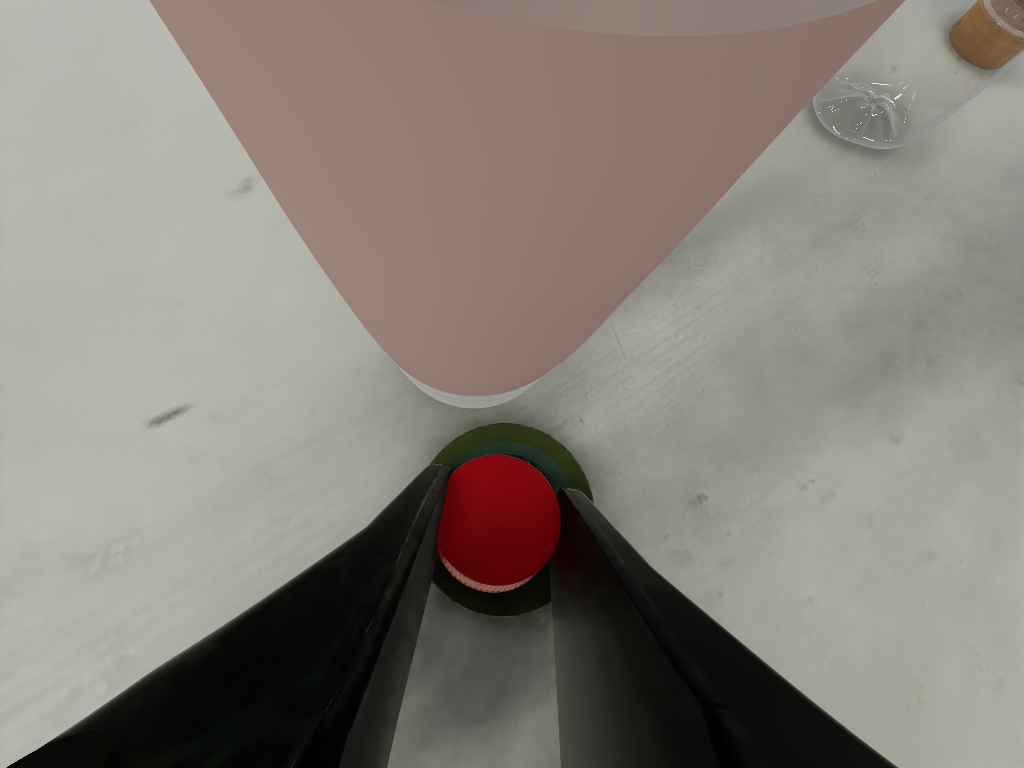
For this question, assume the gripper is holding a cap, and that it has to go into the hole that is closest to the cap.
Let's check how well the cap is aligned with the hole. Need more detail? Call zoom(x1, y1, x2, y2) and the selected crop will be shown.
zoom(330, 380, 610, 660)
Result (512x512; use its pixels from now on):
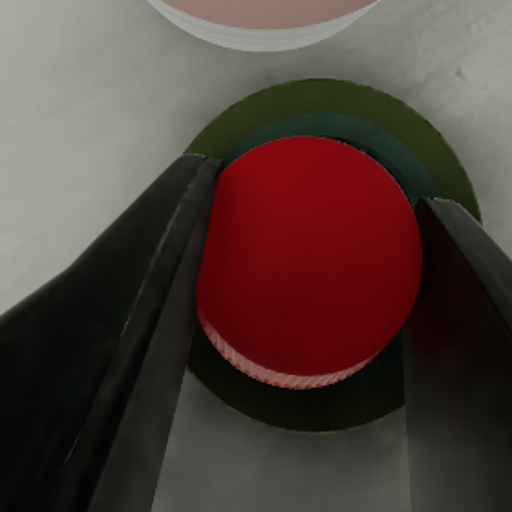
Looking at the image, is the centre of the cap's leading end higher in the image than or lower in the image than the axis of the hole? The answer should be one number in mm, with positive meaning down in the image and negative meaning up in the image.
2
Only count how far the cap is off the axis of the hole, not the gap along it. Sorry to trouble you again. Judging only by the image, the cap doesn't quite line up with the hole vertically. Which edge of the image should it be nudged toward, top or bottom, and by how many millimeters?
Top, 2 mm
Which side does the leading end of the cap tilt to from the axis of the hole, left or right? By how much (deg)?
Left, 1.6°
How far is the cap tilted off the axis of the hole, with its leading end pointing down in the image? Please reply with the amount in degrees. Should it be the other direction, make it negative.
20.5
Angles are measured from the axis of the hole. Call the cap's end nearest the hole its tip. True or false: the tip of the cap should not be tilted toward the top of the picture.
False
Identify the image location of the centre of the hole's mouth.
(322, 245)
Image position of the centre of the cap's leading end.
(301, 264)
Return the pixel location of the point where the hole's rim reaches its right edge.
(428, 244)
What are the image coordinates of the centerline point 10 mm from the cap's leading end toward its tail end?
(308, 244)
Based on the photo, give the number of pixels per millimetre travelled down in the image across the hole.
6.6
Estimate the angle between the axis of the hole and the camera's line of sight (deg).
7.7°
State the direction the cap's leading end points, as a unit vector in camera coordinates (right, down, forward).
[-0.13, 0.57, 0.81]
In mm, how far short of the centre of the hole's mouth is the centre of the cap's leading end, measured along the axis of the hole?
Can't tell exactly when looking along the axis: probably 3 to 15 mm. A look from the side would settle it.
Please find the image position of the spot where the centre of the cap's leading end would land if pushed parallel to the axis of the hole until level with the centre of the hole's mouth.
(297, 257)
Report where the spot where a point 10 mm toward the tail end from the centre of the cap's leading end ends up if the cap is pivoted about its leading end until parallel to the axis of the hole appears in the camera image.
(306, 273)
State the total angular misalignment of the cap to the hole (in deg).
20.6°
